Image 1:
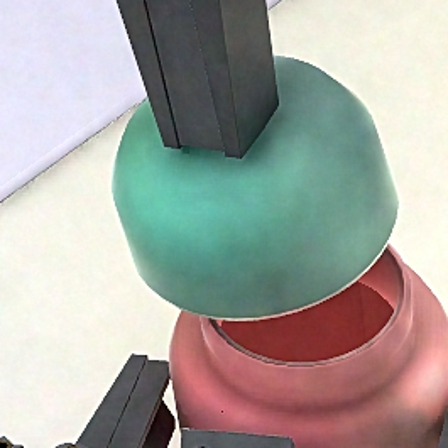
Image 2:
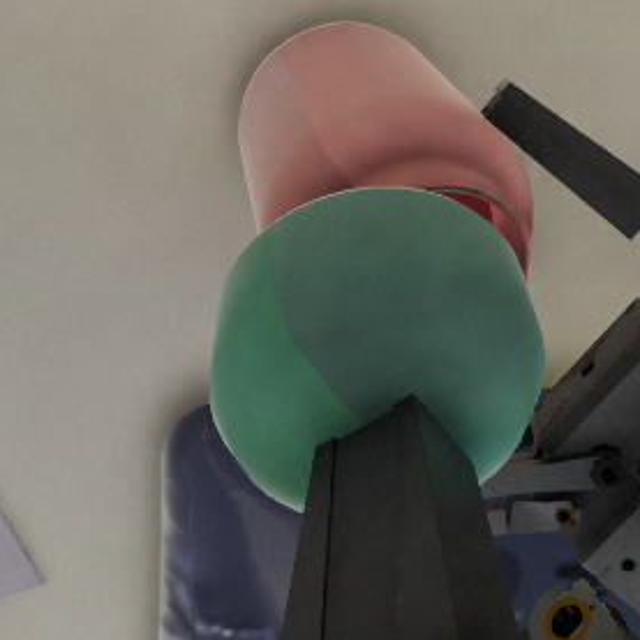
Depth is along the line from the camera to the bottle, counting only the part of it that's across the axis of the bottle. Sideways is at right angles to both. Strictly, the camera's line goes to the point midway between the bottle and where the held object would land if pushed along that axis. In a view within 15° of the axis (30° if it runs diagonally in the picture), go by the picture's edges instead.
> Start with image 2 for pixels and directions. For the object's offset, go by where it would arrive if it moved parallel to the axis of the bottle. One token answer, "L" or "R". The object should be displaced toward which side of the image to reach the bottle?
R

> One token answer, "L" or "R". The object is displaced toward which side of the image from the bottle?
L

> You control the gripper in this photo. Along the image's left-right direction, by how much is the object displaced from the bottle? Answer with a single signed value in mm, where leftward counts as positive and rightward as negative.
+16 mm

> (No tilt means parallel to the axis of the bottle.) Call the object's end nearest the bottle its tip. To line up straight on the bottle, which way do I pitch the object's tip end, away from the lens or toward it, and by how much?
Away from the lens, 2°

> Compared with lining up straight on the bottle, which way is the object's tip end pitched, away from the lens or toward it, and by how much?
Toward the lens, 2°

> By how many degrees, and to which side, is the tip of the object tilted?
9° to the right
